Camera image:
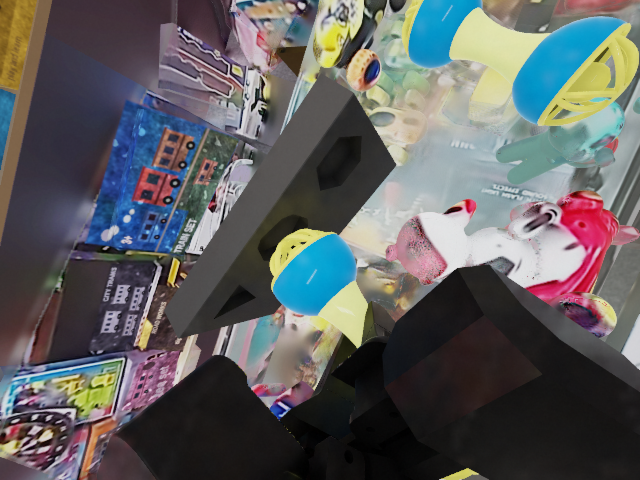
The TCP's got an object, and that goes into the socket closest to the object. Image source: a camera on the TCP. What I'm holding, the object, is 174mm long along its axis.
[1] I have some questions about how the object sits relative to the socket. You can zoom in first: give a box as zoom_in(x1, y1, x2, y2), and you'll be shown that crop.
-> zoom_in(220, 160, 460, 400)
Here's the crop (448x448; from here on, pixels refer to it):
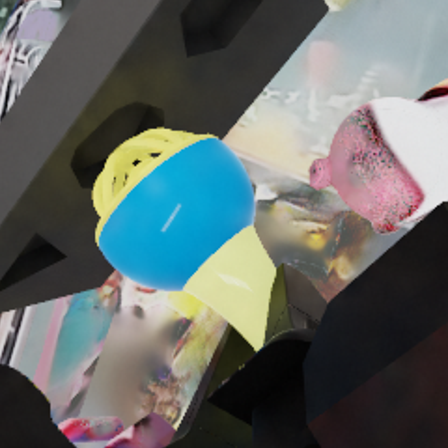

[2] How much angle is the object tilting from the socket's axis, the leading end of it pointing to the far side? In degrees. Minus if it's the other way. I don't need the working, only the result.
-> -5

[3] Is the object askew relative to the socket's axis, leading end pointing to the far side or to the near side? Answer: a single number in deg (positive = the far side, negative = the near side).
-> -5

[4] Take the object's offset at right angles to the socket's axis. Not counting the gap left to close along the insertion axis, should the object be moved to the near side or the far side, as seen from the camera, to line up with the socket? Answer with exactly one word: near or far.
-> far

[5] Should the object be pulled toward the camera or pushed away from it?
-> pushed

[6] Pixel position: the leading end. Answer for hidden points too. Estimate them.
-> [123, 151]

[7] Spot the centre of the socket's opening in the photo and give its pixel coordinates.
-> [119, 146]

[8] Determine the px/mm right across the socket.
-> 2.2

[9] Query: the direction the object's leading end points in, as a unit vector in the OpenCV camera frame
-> [-0.65, -0.68, 0.33]

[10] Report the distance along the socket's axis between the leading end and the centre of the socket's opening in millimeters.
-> 11.6 mm

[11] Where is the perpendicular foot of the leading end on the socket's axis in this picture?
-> [134, 163]

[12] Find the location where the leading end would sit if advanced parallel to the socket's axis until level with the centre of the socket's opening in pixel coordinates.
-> [107, 133]
